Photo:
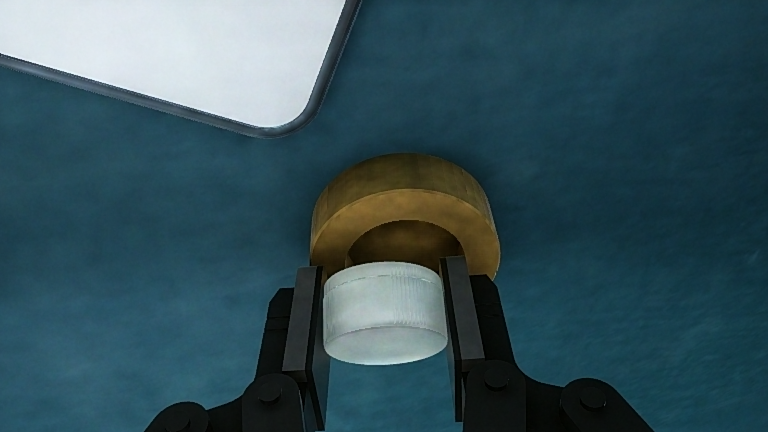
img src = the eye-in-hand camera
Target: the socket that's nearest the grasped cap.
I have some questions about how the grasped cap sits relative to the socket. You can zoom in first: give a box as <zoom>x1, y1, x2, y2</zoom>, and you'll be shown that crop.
<zoom>230, 162, 500, 432</zoom>
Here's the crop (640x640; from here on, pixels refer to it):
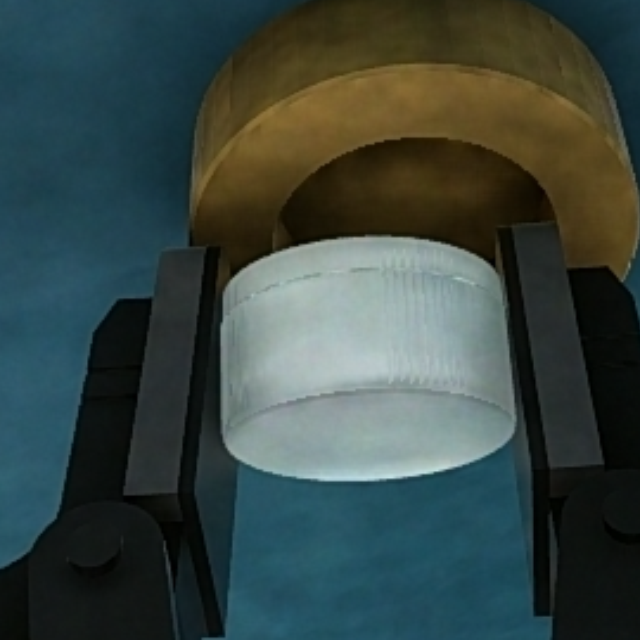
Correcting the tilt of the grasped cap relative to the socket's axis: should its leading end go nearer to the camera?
No
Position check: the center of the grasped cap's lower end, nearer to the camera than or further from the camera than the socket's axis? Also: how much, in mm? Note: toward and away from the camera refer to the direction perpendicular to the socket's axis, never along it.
0.5 mm nearer
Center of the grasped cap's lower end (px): (362, 294)
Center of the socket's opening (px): (415, 245)
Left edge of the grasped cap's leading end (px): (223, 303)
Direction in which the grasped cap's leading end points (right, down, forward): [-0.05, -0.87, 0.48]
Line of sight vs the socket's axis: 45 deg
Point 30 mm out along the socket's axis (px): (435, 457)
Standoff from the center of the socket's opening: 7.5 mm
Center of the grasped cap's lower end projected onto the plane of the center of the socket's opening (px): (359, 246)
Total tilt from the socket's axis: 21 deg
